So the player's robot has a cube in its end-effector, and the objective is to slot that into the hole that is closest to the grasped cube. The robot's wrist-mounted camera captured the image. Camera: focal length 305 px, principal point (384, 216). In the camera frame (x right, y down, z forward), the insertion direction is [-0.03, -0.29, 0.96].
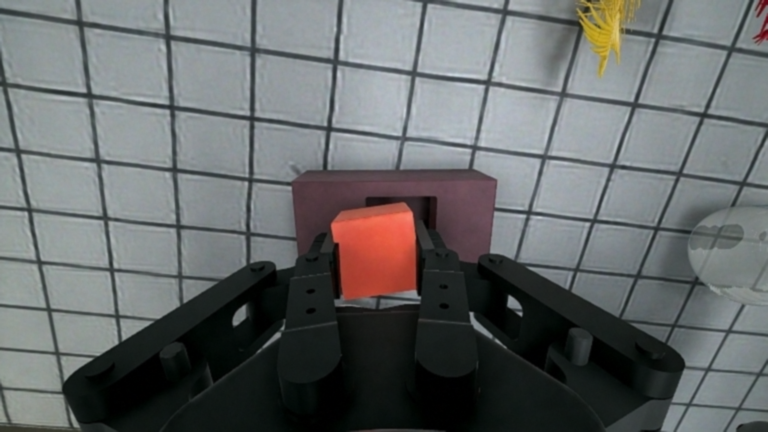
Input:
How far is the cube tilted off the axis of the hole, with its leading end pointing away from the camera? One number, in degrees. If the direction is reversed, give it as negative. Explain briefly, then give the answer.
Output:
If it were straight, the cube would be seen about 21° from end-on
It's seen about 13° from end-on
Its rear end leans 21 - 13 = 8° towards the camera, so its leading end points away from the camera
Answer: 8
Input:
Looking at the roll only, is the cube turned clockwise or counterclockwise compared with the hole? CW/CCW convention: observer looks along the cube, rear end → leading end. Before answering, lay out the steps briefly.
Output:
Across its leading end, its midline runs from (345, 243) to (409, 233)
Matched to the hole, that would run from (344, 238) to (409, 238)
So it's rolled about 8° counterclockwise
Answer: Counterclockwise
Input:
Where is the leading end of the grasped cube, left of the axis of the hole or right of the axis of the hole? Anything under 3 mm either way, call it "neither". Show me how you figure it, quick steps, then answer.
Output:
Leading end at (377, 238), hole at (400, 231)
Gap along the axis ≈ 3.7 mm
Pushed straight in, it lands at (377, 236)
Its miss has a component of 23.8 px left
Scale that way ≈ 1.8 px/mm
Offset = 23.8 / 1.8 = 13.2 mm
Answer: Left
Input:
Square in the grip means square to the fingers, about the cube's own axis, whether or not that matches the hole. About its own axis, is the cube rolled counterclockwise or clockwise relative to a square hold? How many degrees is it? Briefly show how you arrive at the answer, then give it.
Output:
Across its leading end, its midline runs from (345, 243) to (409, 233)
Square in the fingers, that would run from (344, 239) to (409, 237)
So it's rolled about 7° counterclockwise
Answer: Counterclockwise, 7°
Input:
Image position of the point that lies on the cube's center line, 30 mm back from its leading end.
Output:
(377, 253)
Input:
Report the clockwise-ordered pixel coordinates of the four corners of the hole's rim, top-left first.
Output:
(364, 196), (437, 196), (434, 262), (366, 264)
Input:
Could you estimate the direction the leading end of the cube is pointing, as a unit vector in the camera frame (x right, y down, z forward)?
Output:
[-0.02, -0.15, 0.99]
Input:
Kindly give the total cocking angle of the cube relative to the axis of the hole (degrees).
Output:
8°
